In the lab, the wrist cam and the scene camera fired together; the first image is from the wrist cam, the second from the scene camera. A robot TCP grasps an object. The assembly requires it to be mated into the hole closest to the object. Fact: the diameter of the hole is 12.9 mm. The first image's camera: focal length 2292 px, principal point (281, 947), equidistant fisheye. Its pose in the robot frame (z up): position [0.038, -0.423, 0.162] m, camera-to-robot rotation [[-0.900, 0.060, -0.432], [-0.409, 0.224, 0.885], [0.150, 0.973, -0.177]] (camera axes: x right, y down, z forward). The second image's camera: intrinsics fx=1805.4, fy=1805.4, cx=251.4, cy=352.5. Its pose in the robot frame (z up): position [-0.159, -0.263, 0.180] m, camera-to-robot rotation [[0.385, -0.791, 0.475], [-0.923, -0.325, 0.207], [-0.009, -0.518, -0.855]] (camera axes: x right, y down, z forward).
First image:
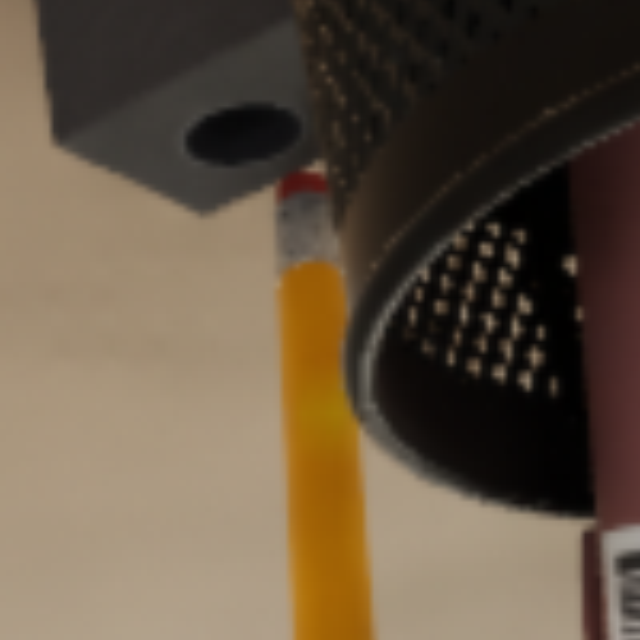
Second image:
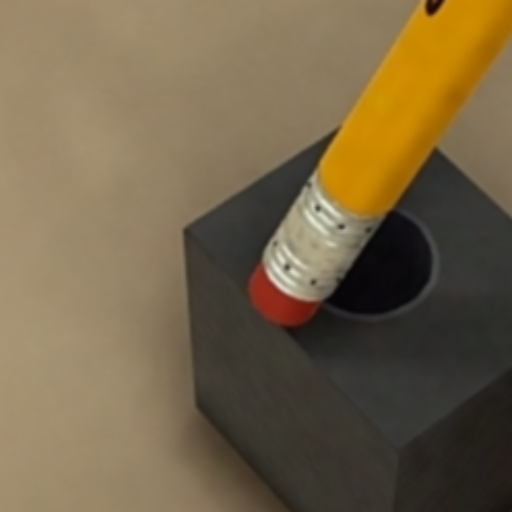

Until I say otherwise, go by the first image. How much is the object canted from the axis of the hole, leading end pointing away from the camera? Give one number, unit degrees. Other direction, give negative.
24.0
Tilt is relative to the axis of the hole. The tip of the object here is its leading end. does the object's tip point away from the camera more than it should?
yes
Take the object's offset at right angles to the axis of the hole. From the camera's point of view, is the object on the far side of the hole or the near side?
The far side
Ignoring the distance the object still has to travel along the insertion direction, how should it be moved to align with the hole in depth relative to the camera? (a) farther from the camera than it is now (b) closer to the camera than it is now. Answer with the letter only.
b
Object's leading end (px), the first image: (306, 191)
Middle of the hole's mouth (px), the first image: (243, 135)
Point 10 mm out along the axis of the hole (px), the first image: (256, 215)
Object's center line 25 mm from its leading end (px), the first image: (315, 338)
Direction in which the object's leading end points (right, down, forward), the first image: [-0.03, -0.83, 0.56]
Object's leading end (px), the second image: (279, 299)
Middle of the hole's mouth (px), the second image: (366, 258)
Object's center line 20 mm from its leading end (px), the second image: (372, 159)
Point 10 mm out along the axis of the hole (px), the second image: (371, 197)
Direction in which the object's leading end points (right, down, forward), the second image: [-0.39, 0.58, 0.72]
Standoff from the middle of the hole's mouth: 3.1 mm
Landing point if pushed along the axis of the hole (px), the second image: (279, 317)
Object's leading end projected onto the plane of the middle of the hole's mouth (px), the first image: (301, 167)
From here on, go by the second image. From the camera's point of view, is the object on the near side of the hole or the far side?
The near side.
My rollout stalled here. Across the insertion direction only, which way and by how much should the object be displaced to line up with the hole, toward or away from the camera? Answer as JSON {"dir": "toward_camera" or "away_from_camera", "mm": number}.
{"dir": "away_from_camera", "mm": 7.2}
